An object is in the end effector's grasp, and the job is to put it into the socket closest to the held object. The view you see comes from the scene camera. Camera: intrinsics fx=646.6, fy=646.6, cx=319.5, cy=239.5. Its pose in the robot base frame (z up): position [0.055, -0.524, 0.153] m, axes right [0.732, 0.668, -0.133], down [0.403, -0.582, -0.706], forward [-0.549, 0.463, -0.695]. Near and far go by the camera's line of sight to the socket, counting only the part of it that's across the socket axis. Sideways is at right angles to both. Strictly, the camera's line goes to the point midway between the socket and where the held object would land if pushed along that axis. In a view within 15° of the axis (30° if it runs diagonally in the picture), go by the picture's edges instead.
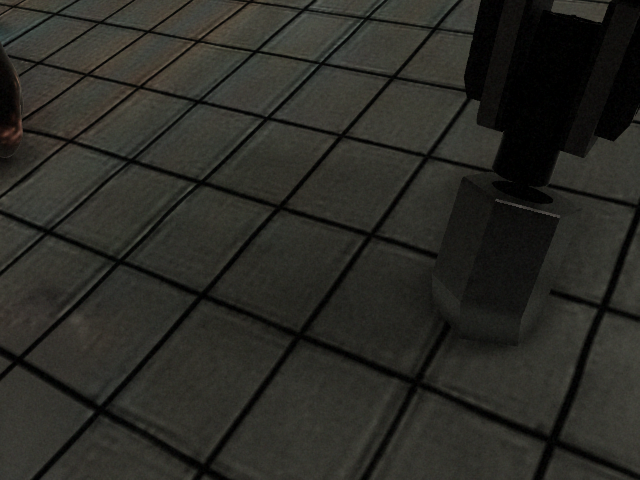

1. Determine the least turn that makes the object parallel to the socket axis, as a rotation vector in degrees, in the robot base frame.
[-4, -1, 1]
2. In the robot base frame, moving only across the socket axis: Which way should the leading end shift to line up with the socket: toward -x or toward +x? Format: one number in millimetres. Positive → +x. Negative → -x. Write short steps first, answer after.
Move to the right ≈ 2.0 mm, along [0.94, 0.30, -0.17]
Move further from the camera ≈ -2.7 mm, along [-0.35, 0.82, -0.46]
x: 2.0 × 0.94 + -2.7 × -0.35 = 2.8 mm
Answer: 2.8
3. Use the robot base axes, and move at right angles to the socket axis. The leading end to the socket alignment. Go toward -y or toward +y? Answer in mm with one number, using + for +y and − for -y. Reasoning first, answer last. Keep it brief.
Move to the right ≈ 2.0 mm, along [0.94, 0.30, -0.17]
Move further from the camera ≈ -2.7 mm, along [-0.35, 0.82, -0.46]
y: 2.0 × 0.3 + -2.7 × 0.82 = -1.6 mm
Answer: -1.6
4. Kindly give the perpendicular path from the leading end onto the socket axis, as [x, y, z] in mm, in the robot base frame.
[2.8, -1.6, 0.9]
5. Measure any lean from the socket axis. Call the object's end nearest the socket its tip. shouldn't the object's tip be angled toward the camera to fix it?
yes
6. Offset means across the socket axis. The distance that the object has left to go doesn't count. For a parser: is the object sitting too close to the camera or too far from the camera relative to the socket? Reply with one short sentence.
It is too far from the camera.
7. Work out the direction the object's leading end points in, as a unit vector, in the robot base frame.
[-0.03, -0.42, -0.91]
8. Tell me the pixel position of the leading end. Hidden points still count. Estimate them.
(520, 175)
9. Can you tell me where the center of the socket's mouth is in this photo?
(522, 191)
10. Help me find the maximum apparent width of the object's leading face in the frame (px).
60 px
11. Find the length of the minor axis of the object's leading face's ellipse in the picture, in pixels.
17 px
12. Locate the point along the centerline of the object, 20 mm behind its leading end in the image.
(544, 103)
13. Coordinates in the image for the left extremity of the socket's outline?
(492, 182)
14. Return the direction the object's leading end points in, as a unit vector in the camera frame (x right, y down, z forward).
[-0.18, 0.88, 0.45]
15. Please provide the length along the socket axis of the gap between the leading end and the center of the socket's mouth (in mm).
3.5 mm
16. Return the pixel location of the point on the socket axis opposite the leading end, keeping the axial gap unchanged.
(526, 179)
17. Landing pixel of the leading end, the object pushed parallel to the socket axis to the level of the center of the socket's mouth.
(515, 187)
